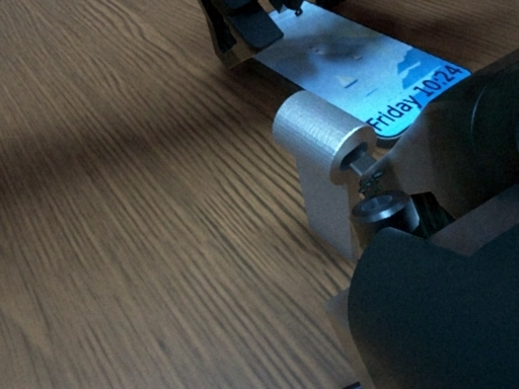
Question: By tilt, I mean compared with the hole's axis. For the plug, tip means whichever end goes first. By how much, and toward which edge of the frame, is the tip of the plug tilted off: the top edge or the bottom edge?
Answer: 8° toward the top edge

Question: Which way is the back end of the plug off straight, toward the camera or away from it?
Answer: Toward the camera, by 7°.

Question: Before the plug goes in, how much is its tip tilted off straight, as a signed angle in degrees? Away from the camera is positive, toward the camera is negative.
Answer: +7°

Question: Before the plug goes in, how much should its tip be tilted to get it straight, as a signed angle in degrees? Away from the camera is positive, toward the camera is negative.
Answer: -7°
